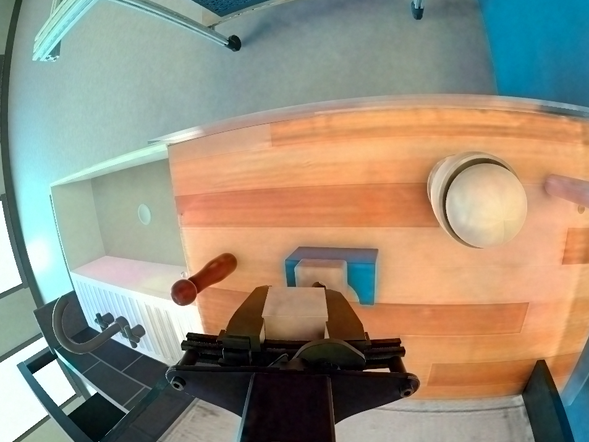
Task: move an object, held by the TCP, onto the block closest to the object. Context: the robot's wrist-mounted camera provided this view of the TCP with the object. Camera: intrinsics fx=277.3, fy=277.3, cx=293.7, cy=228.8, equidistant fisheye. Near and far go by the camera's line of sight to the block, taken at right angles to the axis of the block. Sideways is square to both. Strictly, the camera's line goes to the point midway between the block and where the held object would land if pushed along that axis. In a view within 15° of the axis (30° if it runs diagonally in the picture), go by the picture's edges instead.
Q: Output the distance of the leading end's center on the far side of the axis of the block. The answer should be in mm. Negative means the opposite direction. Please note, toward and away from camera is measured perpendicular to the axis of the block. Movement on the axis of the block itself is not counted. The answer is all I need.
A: 6.4
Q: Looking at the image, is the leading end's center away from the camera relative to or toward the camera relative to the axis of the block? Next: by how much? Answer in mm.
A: away, 6.4 mm
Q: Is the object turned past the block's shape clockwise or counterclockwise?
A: clockwise
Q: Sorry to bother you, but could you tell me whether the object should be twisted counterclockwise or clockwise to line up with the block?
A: Counterclockwise
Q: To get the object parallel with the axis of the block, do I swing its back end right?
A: no
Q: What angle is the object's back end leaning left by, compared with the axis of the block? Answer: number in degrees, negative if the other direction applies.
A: -16
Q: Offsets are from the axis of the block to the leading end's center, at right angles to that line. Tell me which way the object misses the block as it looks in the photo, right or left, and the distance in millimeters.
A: Left, 4.9 millimeters
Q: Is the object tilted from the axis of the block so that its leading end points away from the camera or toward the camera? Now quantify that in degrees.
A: away, 9°
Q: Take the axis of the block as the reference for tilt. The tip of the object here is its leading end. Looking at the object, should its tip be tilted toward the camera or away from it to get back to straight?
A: toward
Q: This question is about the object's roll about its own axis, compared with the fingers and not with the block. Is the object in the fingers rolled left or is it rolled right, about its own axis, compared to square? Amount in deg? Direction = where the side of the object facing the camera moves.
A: 0°
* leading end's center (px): (296, 309)
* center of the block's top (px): (318, 289)
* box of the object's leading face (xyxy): [269, 286, 324, 330]
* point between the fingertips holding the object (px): (296, 307)
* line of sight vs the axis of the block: 32°
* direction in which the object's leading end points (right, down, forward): [0.04, -0.27, 0.96]
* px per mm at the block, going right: 1.6
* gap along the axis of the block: 20.0 mm
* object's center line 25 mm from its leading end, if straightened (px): (278, 335)
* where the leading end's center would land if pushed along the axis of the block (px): (307, 292)
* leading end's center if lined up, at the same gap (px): (309, 306)
